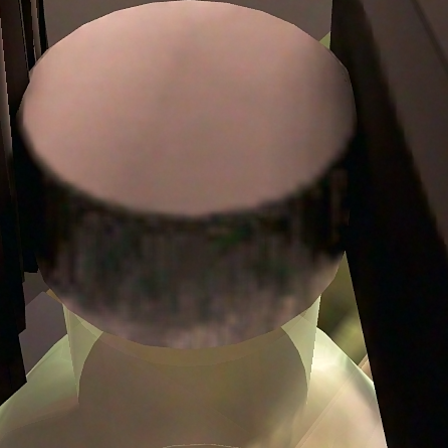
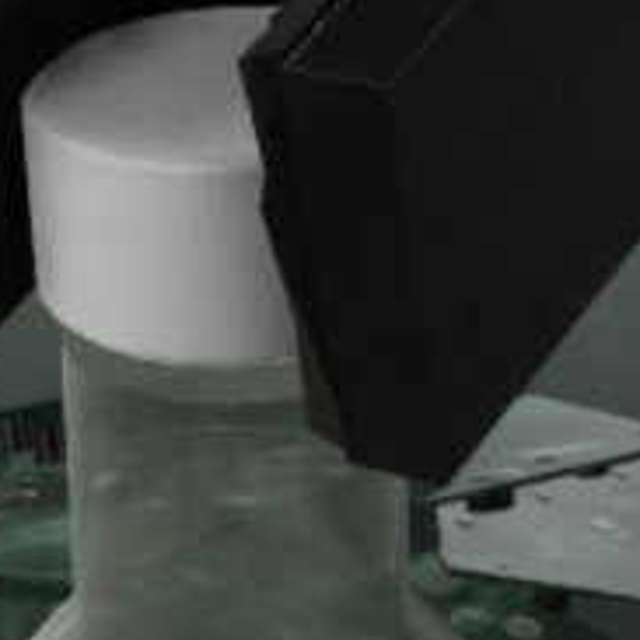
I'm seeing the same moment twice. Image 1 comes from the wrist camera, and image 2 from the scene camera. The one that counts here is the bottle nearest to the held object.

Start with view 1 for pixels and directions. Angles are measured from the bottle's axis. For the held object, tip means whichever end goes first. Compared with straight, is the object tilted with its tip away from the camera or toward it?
It's tilted with its tip toward the camera.

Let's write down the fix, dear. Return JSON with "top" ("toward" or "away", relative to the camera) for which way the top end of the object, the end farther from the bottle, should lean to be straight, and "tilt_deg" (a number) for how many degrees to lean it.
{"top": "toward", "tilt_deg": 2}
